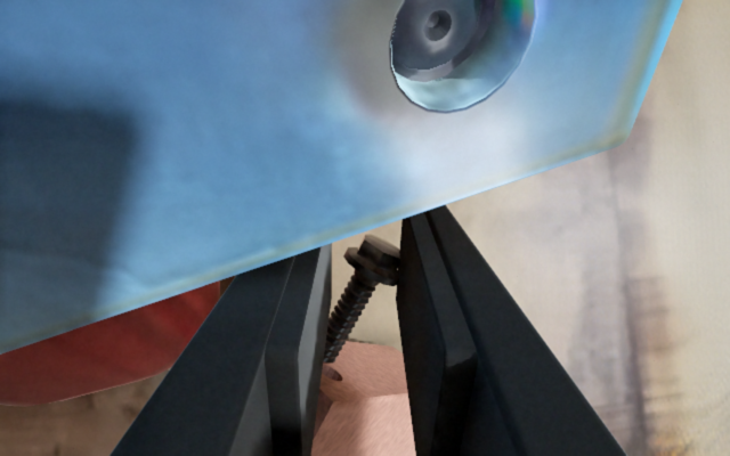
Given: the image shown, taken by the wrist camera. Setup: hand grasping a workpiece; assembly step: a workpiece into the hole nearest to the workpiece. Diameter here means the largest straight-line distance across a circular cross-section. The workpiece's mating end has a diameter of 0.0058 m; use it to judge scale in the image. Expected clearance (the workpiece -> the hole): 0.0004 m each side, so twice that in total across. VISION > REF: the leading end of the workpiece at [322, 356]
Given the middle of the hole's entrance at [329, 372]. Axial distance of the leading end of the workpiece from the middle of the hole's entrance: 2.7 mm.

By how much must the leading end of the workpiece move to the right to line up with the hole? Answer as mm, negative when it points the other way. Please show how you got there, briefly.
Leading end at [322, 356], hole at [329, 372]
Gap along the axis ≈ 2.7 mm
Pushed straight in, it lands at [316, 368]
Its miss has a component of 13.8 px to the left
Scale that way ≈ 4.65 px/mm
Offset = 13.8 / 4.65 = 3.0 mm
Final answer: 3.0

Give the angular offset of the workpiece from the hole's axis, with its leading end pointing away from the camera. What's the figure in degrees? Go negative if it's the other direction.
13

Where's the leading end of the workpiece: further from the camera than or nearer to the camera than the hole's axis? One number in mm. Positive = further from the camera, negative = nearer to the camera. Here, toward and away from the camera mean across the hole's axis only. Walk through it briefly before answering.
Leading end at [322, 356], hole at [329, 372]
Gap along the axis ≈ 2.7 mm
Pushed straight in, it lands at [316, 368]
Its miss has a component of 3.1 px nearer to the camera
Scale that way ≈ 1.6 px/mm
Offset = 3.1 / 1.6 = 1.9 mm
Final answer: -1.9

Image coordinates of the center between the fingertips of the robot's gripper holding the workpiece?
[365, 251]

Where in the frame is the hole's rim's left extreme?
[316, 364]

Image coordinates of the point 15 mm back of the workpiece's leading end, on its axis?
[354, 298]

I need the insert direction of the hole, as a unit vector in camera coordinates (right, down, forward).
[-0.48, 0.88, -0.03]

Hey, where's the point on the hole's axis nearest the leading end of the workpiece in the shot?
[335, 361]

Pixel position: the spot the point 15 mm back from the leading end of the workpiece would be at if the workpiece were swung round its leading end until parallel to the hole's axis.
[355, 294]

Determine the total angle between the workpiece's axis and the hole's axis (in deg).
13
